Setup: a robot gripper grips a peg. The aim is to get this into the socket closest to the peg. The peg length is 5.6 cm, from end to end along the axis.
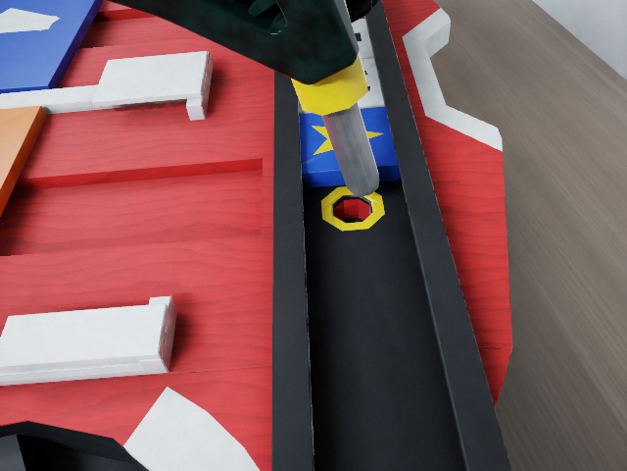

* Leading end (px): (365, 188)
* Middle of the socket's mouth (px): (352, 207)
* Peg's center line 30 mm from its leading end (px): (335, 94)
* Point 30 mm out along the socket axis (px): (349, 123)
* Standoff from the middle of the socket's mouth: 1.00 cm
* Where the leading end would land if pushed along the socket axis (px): (365, 213)
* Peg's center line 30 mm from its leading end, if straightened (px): (364, 94)

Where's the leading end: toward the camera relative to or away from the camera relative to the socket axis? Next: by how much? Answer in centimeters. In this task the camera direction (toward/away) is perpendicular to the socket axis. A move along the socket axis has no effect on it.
Toward, 0.27 cm

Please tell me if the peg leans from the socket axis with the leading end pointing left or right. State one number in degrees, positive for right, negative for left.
14

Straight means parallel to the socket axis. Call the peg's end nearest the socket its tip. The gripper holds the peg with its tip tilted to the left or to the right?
The tip is tilted to the right.

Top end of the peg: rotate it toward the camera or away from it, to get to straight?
Toward

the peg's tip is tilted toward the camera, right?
yes
